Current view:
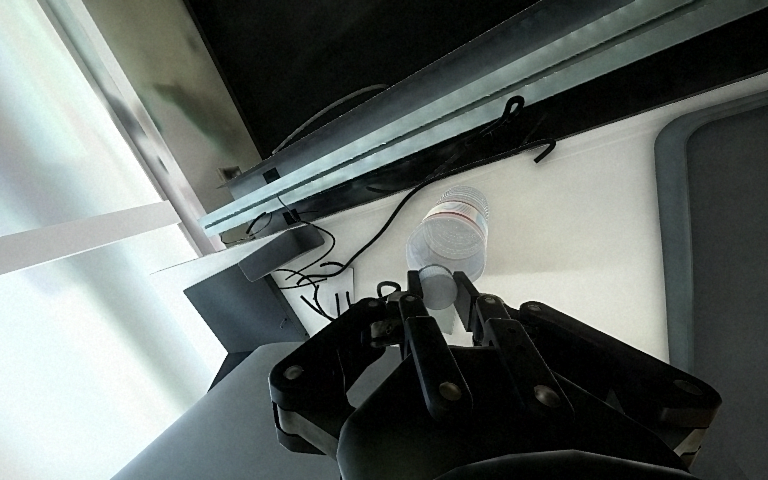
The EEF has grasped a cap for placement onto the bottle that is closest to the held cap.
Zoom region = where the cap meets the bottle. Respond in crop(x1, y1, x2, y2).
crop(380, 240, 480, 340)
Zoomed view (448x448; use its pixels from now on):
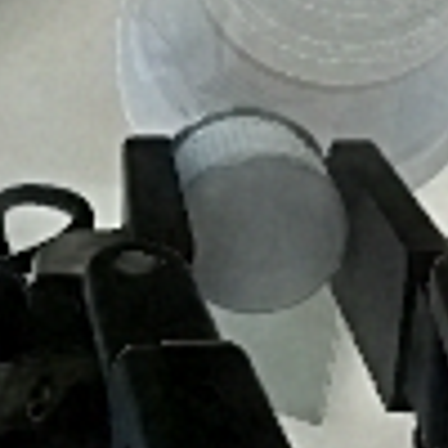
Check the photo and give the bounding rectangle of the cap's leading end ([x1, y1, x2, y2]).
[151, 104, 330, 268]
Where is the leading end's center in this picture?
(240, 188)
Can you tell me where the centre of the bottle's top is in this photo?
(250, 160)
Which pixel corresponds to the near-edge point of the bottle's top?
(273, 101)
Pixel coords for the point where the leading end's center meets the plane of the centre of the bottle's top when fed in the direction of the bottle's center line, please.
(251, 160)
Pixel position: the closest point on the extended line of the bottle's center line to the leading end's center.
(239, 188)
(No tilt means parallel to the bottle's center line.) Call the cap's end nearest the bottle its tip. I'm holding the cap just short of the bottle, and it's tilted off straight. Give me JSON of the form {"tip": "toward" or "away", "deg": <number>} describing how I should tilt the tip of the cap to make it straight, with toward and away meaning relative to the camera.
{"tip": "toward", "deg": 15}
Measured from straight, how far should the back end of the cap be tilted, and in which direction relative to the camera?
15°, away from the camera
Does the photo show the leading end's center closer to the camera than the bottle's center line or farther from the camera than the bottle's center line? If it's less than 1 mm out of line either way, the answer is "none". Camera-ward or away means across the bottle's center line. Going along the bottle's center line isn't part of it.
none
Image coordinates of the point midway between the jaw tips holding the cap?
(242, 195)
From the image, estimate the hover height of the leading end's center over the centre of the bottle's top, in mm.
8.4
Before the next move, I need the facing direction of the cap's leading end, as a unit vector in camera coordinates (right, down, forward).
[0.04, -0.25, 0.97]
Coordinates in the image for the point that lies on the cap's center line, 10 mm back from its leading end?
(250, 216)
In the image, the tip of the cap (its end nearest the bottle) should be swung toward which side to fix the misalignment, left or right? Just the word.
right
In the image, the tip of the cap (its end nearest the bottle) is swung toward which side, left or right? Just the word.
left
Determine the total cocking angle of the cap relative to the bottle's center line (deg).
22
